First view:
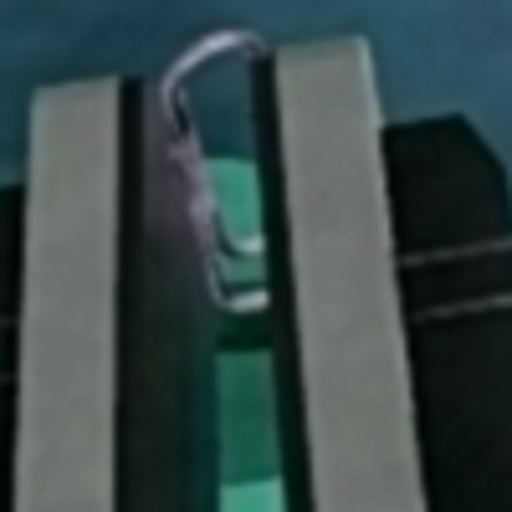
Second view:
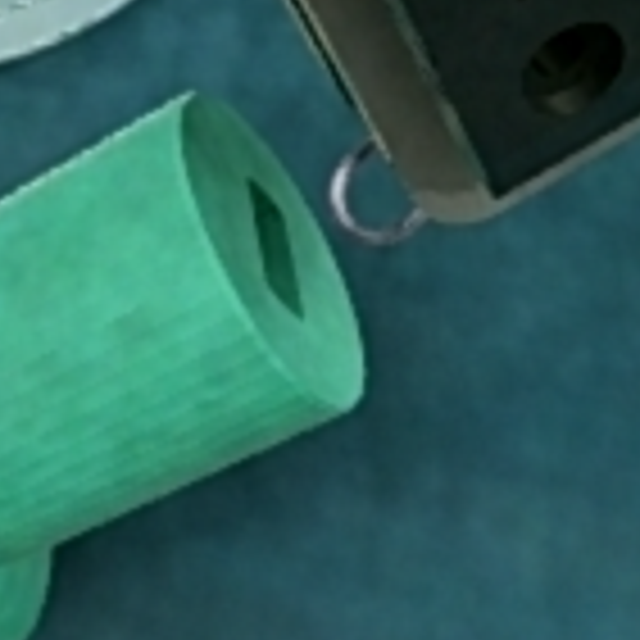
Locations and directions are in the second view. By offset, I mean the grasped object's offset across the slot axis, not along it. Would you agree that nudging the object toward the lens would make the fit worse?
Yes
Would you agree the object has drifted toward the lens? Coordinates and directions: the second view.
Yes
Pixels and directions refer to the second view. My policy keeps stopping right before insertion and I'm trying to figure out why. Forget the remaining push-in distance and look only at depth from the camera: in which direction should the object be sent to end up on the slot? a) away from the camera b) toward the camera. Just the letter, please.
a
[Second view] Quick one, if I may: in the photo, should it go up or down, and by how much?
Up, 1 mm
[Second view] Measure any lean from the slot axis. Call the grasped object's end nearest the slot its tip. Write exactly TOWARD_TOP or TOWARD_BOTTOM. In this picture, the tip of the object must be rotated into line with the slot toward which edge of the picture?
TOWARD_TOP
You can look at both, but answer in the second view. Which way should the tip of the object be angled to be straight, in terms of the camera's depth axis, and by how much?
Away from the camera, 7°
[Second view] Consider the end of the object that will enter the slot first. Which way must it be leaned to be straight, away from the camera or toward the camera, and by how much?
Away from the camera, 7°
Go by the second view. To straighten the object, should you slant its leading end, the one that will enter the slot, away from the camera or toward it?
away
